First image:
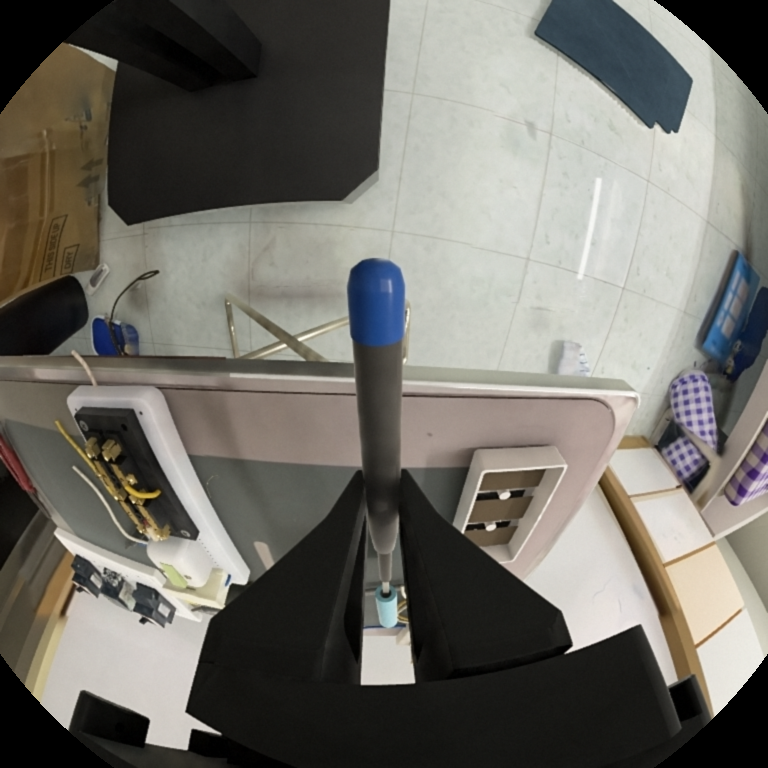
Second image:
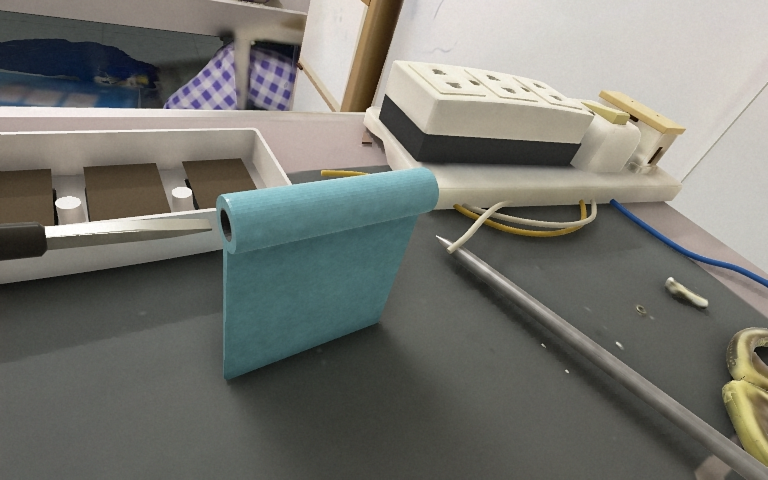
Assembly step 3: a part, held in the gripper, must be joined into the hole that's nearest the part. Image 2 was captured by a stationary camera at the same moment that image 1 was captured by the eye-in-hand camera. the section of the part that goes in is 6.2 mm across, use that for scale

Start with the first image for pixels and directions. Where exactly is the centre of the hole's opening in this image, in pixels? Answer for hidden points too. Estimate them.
(385, 593)
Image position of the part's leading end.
(386, 592)
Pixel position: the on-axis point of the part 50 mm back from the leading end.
(385, 564)
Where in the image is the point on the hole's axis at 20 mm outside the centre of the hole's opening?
(384, 580)
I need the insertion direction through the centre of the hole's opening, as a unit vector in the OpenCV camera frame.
[0.04, 0.86, 0.50]
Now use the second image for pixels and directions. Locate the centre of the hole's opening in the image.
(225, 224)
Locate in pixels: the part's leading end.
(210, 224)
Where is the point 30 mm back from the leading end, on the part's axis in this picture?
(31, 239)
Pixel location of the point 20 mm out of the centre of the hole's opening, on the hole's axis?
(122, 243)
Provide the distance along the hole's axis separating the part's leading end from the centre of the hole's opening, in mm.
3.2 mm
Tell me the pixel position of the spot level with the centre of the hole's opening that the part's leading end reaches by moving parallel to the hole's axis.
(225, 222)
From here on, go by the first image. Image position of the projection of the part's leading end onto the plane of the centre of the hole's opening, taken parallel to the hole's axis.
(386, 594)
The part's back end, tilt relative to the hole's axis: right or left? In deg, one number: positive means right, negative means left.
1
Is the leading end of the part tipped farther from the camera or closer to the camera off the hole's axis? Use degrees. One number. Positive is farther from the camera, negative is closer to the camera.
6
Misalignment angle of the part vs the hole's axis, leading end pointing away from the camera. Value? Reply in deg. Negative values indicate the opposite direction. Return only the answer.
6
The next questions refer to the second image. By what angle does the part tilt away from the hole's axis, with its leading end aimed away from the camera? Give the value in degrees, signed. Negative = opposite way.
3
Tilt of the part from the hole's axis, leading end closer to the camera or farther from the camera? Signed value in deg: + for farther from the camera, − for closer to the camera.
3
